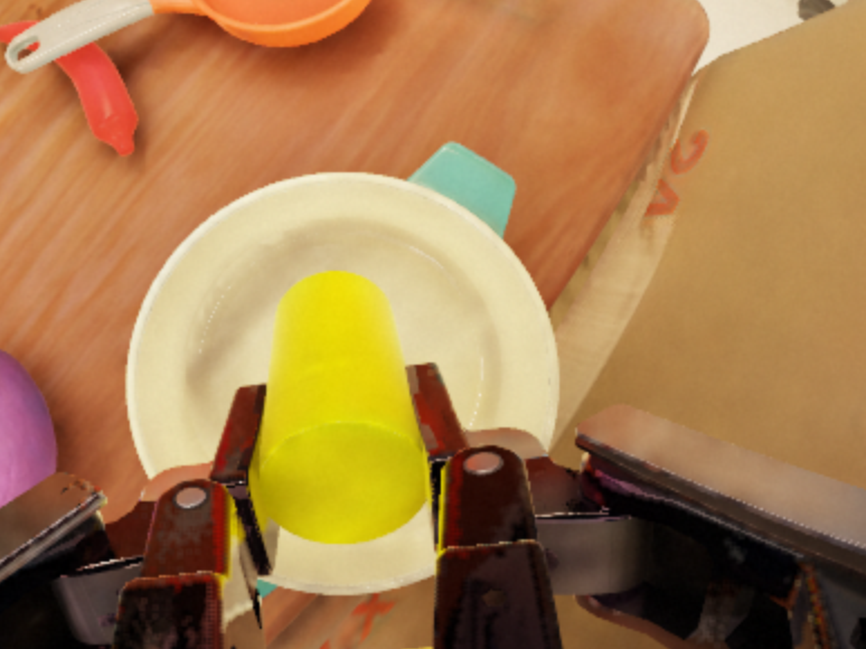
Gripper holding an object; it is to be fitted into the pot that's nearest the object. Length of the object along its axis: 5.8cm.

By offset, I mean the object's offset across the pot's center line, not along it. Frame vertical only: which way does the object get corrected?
Toward the bottom

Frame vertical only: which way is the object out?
Toward the top

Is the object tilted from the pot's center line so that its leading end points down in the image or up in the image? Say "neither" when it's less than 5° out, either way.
Up

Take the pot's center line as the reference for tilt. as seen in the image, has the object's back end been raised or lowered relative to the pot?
it's been lowered.

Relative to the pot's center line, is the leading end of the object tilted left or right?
Left
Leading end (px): [334, 324]
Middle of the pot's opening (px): [343, 390]
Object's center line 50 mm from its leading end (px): [341, 458]
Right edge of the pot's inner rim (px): [552, 380]
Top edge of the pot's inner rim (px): [342, 180]

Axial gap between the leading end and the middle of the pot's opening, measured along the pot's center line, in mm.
Can't tell exactly from nearly end-on: probably 8 to 27 mm. A look from the side would help.
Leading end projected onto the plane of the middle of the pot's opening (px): [334, 325]
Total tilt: 29.2°
